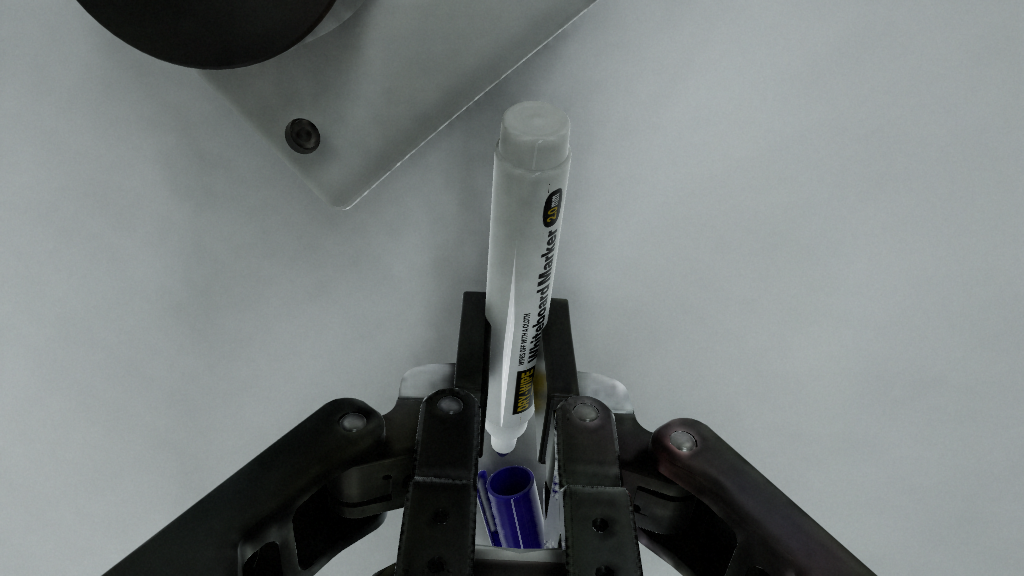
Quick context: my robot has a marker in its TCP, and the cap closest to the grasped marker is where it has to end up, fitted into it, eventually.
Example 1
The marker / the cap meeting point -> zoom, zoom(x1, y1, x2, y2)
zoom(440, 330, 640, 530)
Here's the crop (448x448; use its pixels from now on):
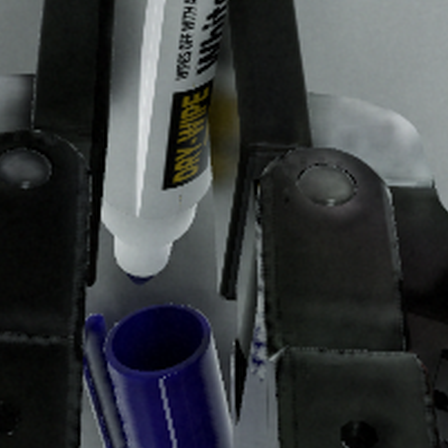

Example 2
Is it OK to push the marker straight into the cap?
Not yet. Swing the marker's rear end 9 degrees left and 24 degrees farther from the camera, pivoting on its leading end. Shift the marker 2.9 mm farther from the camera. Then guide it straight in.
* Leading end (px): (139,280)
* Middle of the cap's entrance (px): (157,338)
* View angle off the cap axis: 50 degrees
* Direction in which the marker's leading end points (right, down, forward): [-0.06, 0.67, 0.74]

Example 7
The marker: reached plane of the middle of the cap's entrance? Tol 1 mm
No
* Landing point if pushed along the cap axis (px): (156,353)
